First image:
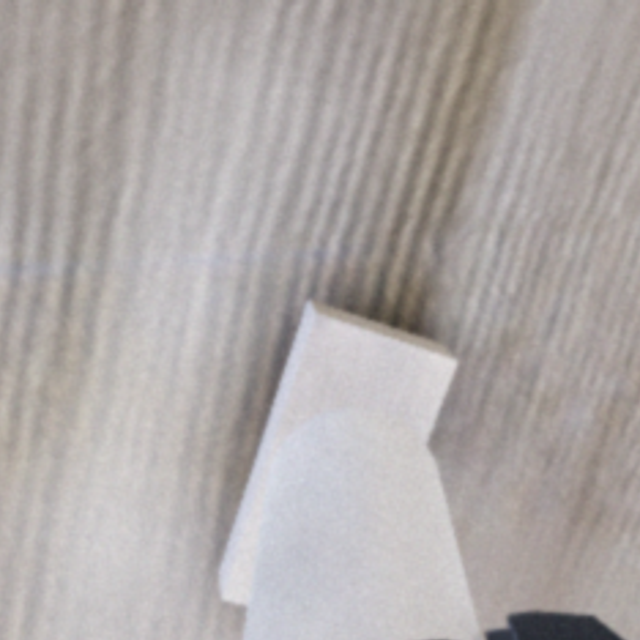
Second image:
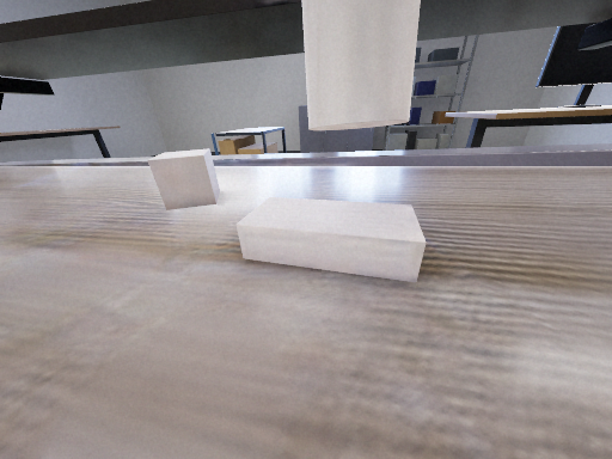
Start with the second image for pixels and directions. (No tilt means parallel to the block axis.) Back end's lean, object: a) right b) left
b
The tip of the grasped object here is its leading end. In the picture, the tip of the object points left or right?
right
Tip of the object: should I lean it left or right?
Left.
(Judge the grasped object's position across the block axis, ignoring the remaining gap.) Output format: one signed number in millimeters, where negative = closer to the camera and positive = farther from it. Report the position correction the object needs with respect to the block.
-2.1
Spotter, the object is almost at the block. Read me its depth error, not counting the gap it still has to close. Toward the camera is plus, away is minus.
-2.1 mm
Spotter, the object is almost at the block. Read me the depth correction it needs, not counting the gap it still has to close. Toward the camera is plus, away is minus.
+2.1 mm
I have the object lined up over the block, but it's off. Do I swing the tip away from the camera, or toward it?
Away from the camera.
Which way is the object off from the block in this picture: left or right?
right
